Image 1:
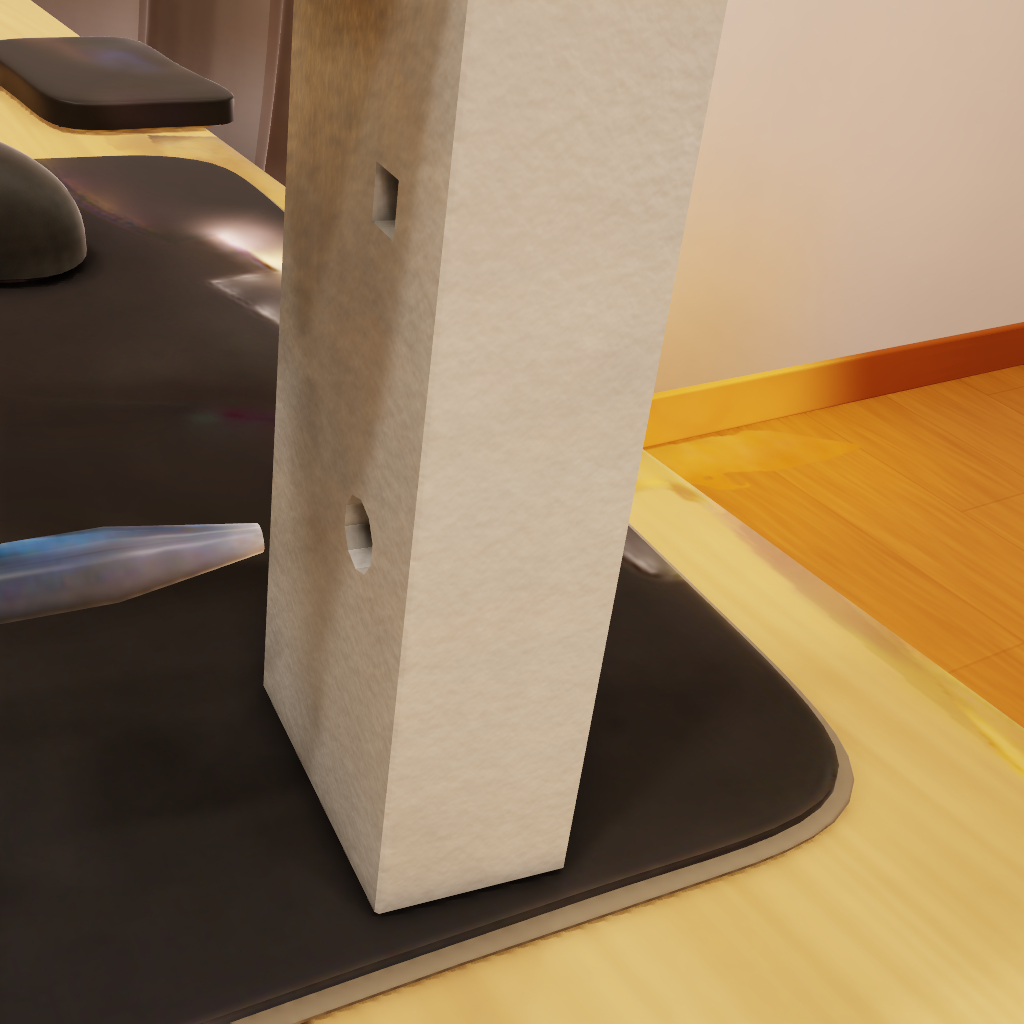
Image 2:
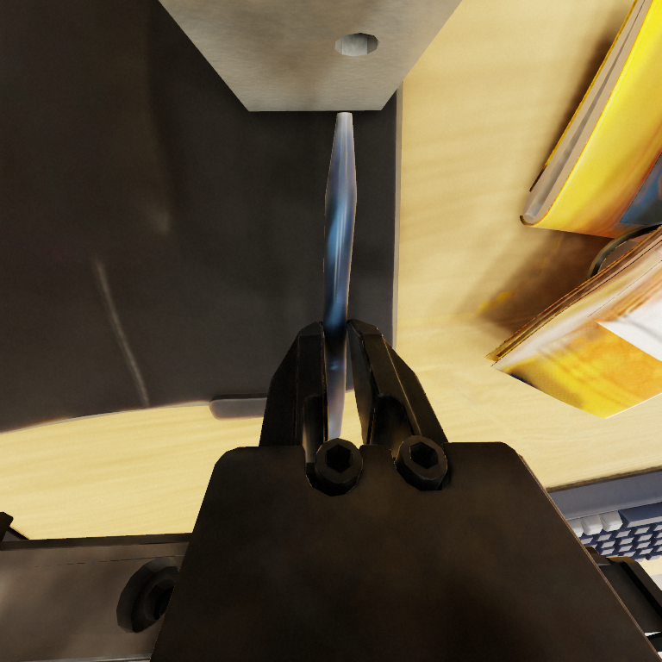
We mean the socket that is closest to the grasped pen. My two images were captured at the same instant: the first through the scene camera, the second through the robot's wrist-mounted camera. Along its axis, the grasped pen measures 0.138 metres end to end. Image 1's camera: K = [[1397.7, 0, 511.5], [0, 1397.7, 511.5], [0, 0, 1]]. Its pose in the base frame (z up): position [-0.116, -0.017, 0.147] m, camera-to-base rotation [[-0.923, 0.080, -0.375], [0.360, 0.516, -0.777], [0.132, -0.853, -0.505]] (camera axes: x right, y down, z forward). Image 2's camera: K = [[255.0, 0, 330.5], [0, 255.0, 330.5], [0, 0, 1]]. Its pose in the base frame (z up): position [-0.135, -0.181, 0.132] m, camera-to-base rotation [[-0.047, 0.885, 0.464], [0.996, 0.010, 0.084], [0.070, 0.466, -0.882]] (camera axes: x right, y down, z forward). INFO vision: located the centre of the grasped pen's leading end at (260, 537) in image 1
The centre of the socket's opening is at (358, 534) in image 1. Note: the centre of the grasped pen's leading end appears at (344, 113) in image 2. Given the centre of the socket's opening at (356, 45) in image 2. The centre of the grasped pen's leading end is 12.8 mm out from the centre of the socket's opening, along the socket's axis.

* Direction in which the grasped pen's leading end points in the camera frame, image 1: [0.92, -0.18, 0.36]
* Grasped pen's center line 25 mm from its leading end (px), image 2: (341, 215)
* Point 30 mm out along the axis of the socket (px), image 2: (353, 187)
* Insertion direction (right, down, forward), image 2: [-0.02, -0.88, -0.47]
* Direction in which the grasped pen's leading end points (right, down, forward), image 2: [0.01, -0.84, -0.55]
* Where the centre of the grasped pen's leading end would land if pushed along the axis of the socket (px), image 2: (344, 46)
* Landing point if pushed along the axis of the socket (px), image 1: (350, 526)
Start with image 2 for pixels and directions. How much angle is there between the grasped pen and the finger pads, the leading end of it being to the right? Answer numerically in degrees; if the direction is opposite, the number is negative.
0
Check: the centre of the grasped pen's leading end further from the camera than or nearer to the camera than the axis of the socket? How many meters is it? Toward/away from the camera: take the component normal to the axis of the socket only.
0.0000 m
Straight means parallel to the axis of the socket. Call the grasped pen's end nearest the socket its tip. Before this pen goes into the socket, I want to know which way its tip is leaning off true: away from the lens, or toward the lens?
Toward the lens
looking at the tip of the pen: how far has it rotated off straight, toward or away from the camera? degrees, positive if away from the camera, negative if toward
-5°
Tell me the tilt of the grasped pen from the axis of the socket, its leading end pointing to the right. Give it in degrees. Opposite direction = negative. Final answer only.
2
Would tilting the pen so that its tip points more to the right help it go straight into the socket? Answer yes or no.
no
